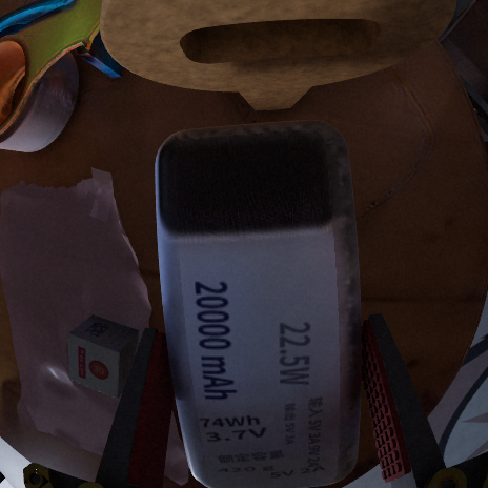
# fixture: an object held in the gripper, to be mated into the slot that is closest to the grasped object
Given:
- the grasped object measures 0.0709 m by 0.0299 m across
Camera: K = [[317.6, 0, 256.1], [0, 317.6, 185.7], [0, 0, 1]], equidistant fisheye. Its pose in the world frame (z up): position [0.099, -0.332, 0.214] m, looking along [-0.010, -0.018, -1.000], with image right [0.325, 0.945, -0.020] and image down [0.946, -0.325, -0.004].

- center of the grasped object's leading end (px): [249, 130]
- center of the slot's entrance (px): [282, 40]
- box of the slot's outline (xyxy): [181, 18, 380, 63]
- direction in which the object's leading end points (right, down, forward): [-0.07, -0.99, 0.14]
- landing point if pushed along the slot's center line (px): [243, 58]
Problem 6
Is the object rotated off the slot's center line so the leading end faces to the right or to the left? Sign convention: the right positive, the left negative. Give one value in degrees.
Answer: 1
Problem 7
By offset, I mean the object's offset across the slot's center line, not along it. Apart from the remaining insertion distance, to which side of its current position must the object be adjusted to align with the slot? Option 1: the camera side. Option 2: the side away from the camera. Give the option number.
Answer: 1
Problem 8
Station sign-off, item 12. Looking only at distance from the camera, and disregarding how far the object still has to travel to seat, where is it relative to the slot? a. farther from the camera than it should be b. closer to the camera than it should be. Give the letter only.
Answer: a
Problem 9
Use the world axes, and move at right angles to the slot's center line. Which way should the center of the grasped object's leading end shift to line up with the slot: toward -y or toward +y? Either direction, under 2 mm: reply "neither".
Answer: +y
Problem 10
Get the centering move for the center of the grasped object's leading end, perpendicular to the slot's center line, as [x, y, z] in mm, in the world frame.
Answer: [3.6, 14.4, 13.8]
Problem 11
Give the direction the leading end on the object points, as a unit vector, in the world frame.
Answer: [-0.96, 0.25, -0.14]
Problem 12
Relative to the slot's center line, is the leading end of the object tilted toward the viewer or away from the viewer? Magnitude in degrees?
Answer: 8° away
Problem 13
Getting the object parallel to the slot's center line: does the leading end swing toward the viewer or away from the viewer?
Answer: toward
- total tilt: 8°
